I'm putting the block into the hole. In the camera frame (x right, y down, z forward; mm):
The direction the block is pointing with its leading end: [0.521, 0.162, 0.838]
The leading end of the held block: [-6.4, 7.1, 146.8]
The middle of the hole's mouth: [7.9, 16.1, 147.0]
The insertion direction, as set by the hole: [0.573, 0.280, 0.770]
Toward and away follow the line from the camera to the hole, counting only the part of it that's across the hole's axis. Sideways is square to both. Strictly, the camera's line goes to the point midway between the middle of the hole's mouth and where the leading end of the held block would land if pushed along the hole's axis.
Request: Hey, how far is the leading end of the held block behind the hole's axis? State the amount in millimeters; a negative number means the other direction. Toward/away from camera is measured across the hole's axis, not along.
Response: 12
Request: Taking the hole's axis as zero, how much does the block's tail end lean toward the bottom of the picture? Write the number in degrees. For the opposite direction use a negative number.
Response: 6
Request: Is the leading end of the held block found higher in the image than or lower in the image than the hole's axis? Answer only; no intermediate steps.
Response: higher
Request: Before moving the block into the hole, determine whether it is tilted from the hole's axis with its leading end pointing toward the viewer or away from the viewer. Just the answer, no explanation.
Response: away
